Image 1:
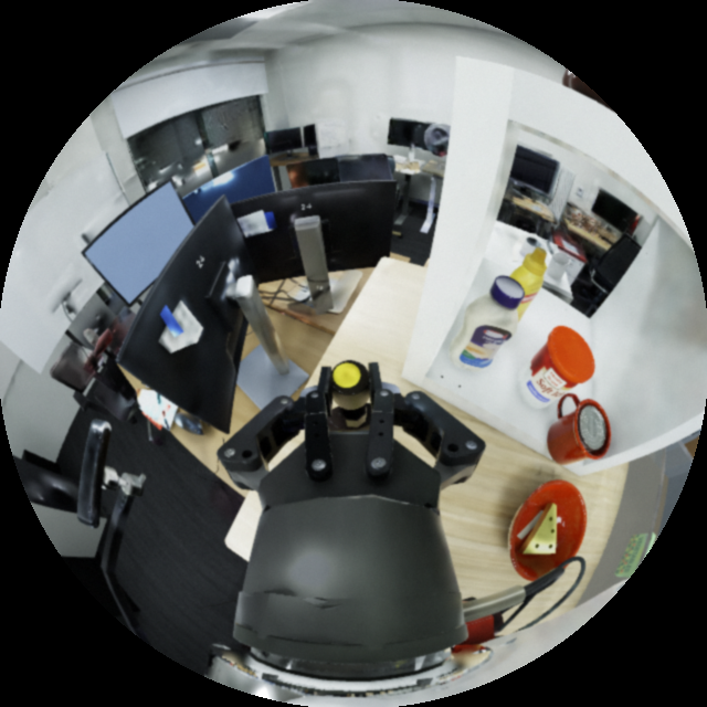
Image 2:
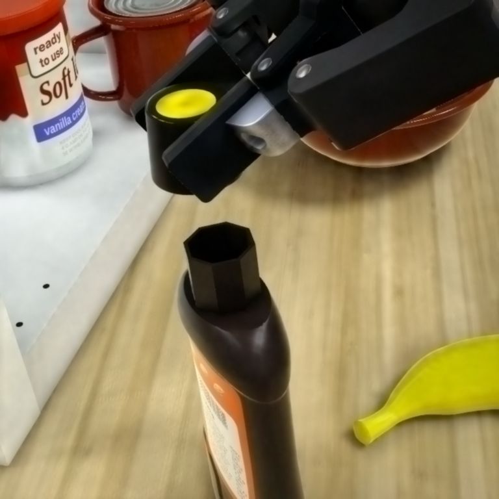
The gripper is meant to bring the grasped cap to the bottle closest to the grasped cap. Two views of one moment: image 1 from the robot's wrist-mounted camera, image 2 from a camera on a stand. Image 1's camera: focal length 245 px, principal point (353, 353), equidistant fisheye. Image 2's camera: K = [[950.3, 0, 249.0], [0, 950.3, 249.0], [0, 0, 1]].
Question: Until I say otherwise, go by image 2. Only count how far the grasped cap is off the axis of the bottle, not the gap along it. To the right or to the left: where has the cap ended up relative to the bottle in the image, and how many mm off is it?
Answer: To the left, 3.1 mm
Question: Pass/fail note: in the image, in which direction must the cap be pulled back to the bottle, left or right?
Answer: Right
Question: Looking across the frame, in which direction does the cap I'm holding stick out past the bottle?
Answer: To the left.
